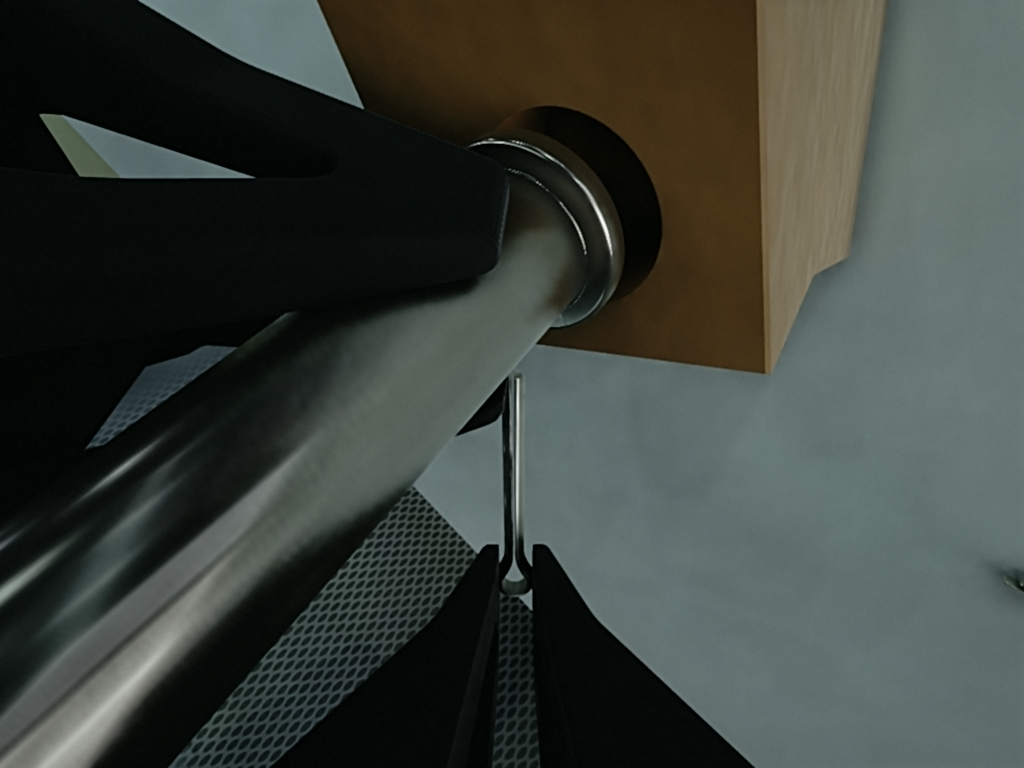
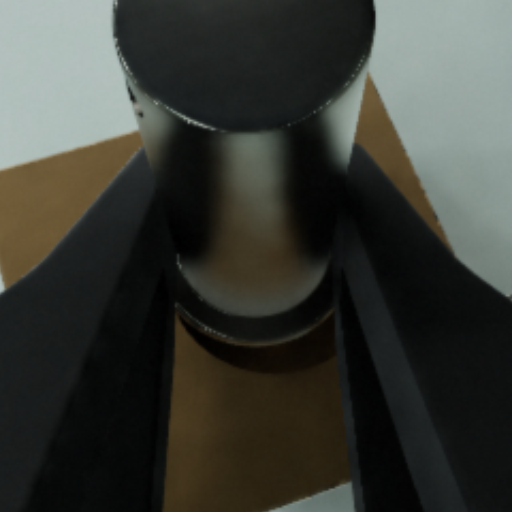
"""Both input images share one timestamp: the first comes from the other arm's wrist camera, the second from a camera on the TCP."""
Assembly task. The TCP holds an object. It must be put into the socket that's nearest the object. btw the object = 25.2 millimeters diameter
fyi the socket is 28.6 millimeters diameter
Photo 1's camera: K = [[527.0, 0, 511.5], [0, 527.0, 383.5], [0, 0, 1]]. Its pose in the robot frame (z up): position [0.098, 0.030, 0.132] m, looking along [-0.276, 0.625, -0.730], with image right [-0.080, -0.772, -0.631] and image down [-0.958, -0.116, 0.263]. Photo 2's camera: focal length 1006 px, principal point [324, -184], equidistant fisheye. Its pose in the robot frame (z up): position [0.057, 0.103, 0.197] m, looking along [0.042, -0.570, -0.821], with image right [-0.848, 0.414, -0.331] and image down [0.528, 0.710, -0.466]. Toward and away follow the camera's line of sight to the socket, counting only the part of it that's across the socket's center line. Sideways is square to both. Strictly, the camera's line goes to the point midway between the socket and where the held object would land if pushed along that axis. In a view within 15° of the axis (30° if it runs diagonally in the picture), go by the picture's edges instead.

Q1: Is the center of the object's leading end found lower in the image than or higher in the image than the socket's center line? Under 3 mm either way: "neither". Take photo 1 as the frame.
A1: neither
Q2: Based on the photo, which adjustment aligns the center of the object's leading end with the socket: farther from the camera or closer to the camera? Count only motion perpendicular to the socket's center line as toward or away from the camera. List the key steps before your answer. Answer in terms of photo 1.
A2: Photo 1: leading end at [532, 232], socket at [561, 217]
Photo 2: leading end at [254, 251], socket at [273, 271]
Let g be the gap along the axis, d the offset away from photo 1's camera, and s the offset downward in photo 1
s ≈ -1.2 mm
In photo 1 it looks 3.7 mm out along the axis: 0.65 g + 0.76 d + 0.01 s = 3.7
In photo 2 it looks 2.4 mm out along the axis: 0.25 g - 0.55 d + 0.8 s = 2.4
Solving: g = 8.4 mm, d = -2.3 mm
=> farther
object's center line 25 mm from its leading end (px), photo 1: [401, 353]
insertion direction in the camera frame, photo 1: [0.54, -0.64, 0.55]
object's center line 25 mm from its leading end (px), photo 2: [251, 189]
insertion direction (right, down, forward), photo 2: [-0.05, 0.64, 0.76]
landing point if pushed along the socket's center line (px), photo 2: [254, 268]
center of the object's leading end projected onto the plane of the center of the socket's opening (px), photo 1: [565, 201]
